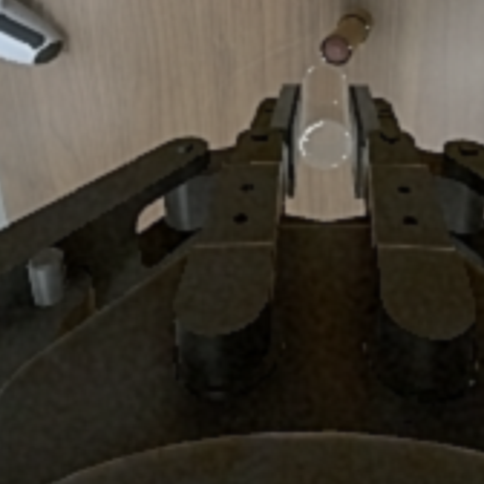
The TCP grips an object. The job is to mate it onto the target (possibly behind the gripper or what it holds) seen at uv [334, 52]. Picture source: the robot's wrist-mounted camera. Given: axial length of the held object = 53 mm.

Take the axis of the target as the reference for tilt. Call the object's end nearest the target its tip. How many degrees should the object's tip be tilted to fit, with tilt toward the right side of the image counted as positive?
15°
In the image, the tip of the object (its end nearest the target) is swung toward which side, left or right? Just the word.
left
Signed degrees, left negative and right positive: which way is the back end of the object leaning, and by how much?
+15°
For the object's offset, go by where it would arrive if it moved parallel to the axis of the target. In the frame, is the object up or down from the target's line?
It's down from the line in the frame.
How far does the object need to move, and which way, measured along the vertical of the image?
7.7 mm toward the top
